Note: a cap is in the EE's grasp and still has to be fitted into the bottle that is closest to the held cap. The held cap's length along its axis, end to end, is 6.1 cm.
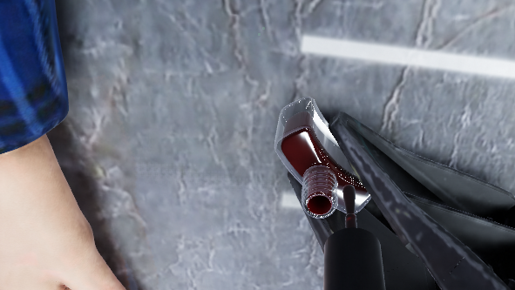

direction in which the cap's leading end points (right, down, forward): [0.00, -0.50, 0.87]
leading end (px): (348, 188)

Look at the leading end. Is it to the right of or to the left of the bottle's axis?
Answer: right

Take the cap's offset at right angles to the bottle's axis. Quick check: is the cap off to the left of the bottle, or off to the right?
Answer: It's off to the right.
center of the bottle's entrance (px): (319, 205)

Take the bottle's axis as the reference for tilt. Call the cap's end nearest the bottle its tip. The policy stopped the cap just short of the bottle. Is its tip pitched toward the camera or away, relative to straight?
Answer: Its tip is pitched toward the camera.

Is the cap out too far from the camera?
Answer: No

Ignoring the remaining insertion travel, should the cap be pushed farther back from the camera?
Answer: Yes.
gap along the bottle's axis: 0.8 mm
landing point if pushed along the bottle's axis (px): (348, 186)

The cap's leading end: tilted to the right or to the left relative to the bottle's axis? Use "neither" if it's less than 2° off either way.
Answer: neither
